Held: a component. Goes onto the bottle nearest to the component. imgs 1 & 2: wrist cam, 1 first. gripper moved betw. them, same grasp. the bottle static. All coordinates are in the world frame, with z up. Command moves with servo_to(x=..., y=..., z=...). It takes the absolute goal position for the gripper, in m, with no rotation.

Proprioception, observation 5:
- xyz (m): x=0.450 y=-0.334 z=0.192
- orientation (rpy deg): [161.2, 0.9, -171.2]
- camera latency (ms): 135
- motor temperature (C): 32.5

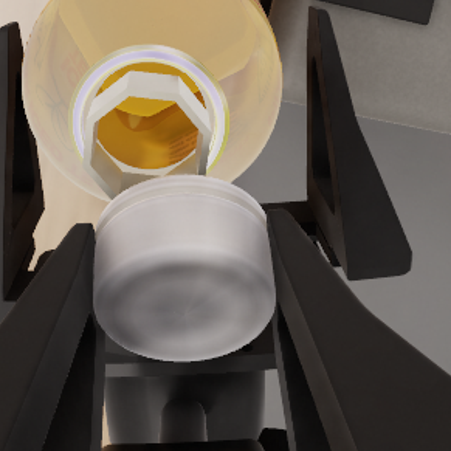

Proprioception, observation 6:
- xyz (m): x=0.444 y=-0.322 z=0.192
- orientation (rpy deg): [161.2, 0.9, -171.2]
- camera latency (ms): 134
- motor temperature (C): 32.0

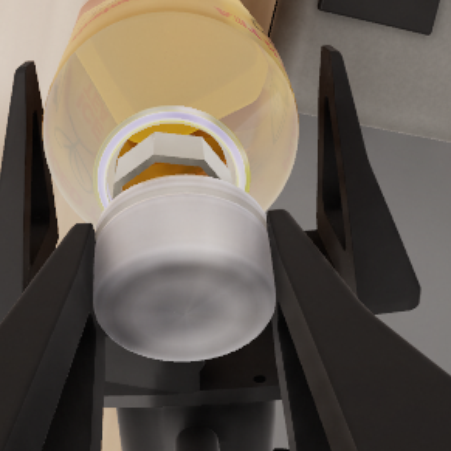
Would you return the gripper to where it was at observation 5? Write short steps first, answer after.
Now at x=0.444 y=-0.322 z=0.192
Move by x=0.006 y=-0.012 z=0.000
x: 0.444 + 0.006 = 0.450
y: -0.322 - 0.012 = -0.334
z: 0.192 + 0.000 = 0.192
Answer: servo_to(x=0.450, y=-0.334, z=0.192)

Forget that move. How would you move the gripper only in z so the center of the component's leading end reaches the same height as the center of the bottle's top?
servo_to(x=0.444, y=-0.322, z=0.181)

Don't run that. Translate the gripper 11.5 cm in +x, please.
servo_to(x=0.559, y=-0.322, z=0.192)

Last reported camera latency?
134 ms
